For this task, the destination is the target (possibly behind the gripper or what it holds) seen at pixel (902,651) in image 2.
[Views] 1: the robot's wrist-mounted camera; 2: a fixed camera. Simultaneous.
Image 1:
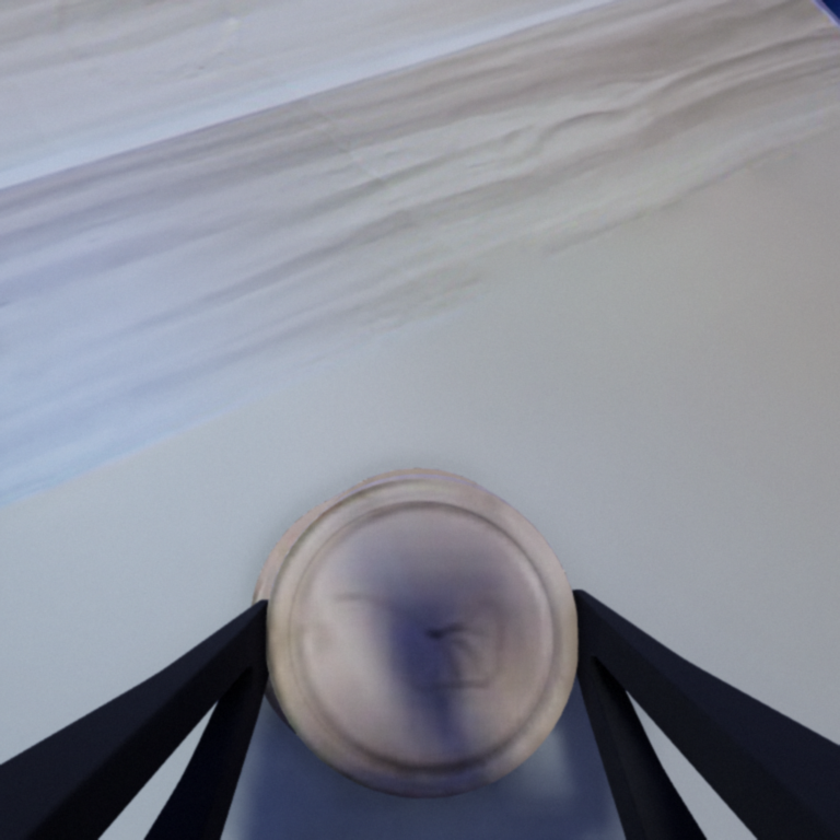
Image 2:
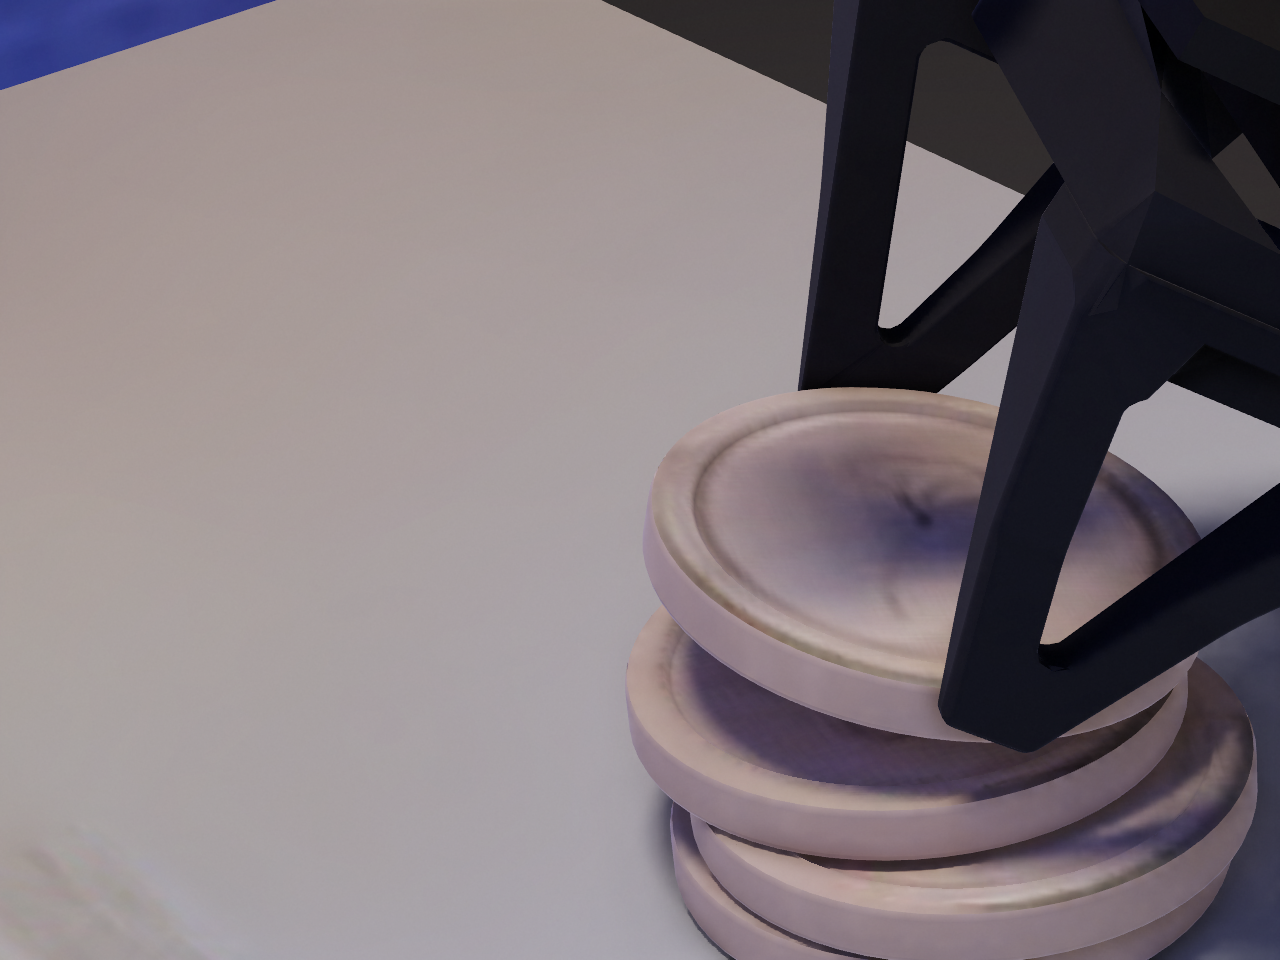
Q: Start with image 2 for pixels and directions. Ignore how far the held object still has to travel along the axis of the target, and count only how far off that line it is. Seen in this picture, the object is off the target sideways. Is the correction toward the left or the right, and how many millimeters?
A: Toward the left, 3 mm
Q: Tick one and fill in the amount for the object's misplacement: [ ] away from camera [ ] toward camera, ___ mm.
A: Away from camera, 1 mm
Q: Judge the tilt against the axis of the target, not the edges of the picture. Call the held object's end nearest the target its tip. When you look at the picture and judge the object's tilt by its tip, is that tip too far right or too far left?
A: The tip is too far left.
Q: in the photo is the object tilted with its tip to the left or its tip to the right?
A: left
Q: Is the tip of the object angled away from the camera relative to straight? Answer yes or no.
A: yes
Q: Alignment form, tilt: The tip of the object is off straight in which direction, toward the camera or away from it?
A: The tip is off straight by 2° away from the camera.
